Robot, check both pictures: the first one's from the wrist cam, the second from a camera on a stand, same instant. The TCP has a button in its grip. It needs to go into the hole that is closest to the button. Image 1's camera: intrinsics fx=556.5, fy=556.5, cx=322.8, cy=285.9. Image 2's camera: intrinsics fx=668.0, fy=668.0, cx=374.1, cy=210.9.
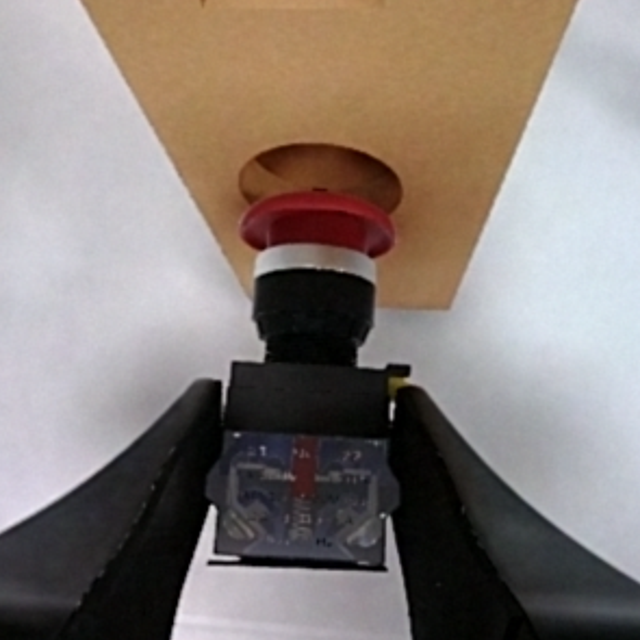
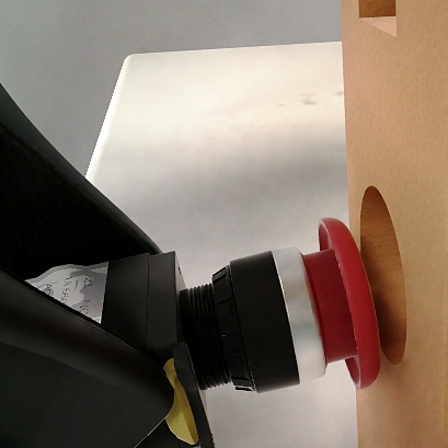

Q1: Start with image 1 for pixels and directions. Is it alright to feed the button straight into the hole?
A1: Not yet. Tilt the button's back end 5.4 degrees toward the camera, pivoting on its leading end. Shift the button 5.2 mm toward the camera. Then slide it straight in.
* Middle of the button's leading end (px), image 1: (318, 217)
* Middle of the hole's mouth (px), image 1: (320, 192)
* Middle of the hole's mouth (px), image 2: (380, 274)
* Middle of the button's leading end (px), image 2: (363, 296)
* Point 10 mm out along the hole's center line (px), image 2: (336, 281)
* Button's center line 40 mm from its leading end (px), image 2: (180, 340)
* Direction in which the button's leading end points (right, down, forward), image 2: [0.96, -0.21, 0.19]
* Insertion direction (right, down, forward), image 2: [0.97, -0.12, 0.22]
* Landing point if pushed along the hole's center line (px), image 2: (380, 294)
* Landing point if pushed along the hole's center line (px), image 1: (319, 203)
